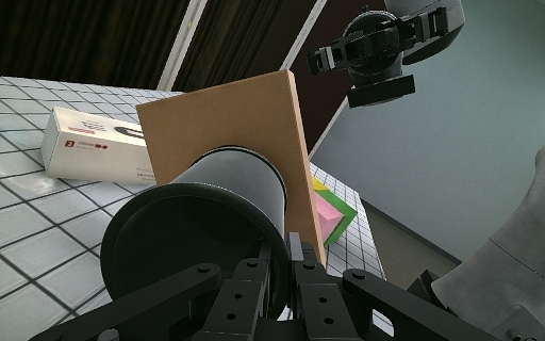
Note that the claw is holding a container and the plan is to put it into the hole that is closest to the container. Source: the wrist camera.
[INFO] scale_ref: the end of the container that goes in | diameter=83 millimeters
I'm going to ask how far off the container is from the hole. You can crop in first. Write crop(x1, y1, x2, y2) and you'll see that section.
crop(130, 30, 380, 280)
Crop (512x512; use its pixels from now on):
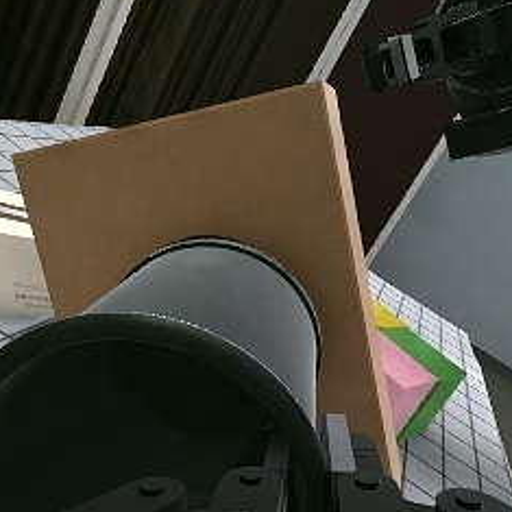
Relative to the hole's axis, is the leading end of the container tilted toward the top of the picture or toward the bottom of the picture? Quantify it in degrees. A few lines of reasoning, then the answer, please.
Leading end at [213, 344]
50 mm back along its center line: [183, 407]
If it were straight, that would be at [157, 395]
The difference has a component of 10.6 px toward the bottom of the picture
At about 3.09 px/mm, that's 10.6 / 3.09 = 3.4 mm
Its rear end leans asin(3.4 / 50) = 4° that way, so its leading end points toward the top of the picture
Final answer: 4° up
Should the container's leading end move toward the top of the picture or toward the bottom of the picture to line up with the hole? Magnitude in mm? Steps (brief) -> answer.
Leading end at [213, 344], hole at [211, 339]
Gap along the axis ≈ 12.4 mm
Pushed straight in, it lands at [224, 334]
Its miss has a component of 5.1 px toward the top of the picture
Scale that way ≈ 2.35 px/mm
Offset = 5.1 / 2.35 = 2.2 mm
Final answer: 2.2 mm down
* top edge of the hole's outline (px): [208, 235]
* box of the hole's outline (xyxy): [116, 235, 314, 434]
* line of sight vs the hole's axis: 27°
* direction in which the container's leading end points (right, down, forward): [0.05, -0.28, 0.96]
